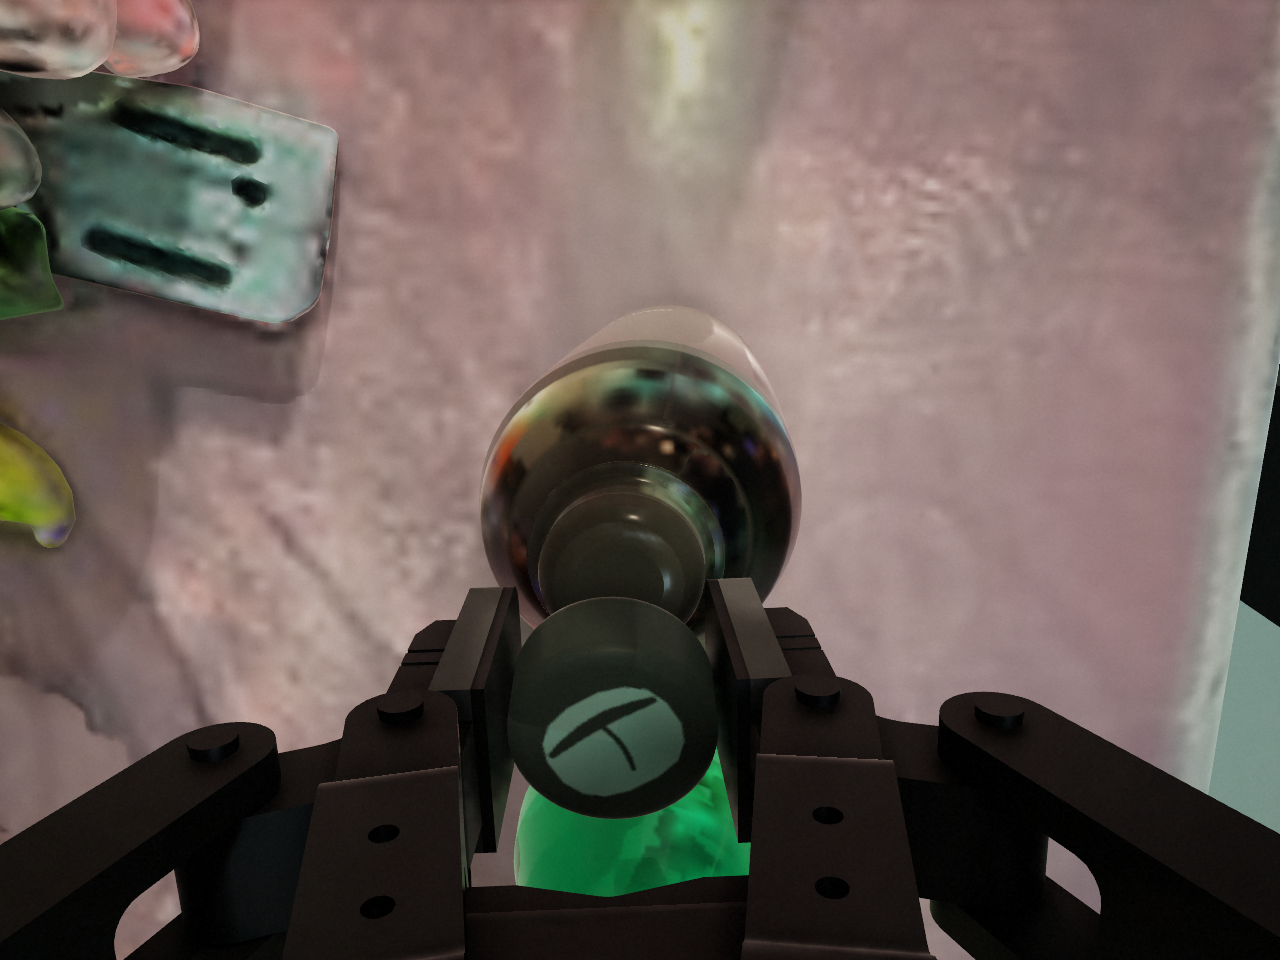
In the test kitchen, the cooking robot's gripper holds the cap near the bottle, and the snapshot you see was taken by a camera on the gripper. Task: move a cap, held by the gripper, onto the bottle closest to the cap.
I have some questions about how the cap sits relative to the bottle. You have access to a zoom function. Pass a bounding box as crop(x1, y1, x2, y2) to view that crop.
crop(290, 390, 810, 910)
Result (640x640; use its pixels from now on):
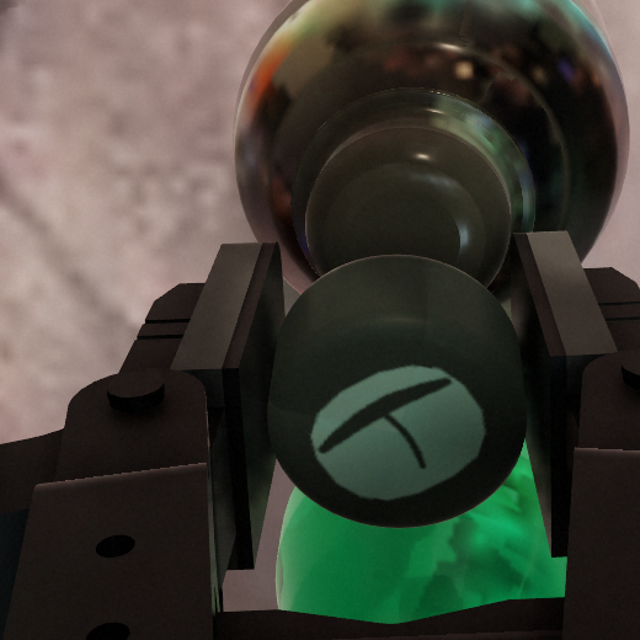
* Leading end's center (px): (398, 353)
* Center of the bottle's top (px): (404, 243)
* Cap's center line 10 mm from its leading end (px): (399, 404)
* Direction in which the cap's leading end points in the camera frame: [-0.03, -0.39, 0.92]
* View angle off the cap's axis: 34°
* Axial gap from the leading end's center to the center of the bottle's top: 5.0 mm
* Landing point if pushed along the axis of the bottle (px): (401, 336)
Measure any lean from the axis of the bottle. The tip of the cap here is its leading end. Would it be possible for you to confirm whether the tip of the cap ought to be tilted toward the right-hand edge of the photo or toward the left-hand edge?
It ought to be tilted toward the right-hand edge.
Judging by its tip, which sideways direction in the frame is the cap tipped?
Left
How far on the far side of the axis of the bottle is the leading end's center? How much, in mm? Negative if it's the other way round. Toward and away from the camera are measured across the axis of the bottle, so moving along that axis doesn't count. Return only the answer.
12.2
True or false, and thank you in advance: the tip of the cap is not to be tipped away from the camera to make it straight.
False
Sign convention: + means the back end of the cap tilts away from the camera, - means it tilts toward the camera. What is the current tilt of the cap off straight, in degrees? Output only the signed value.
+8
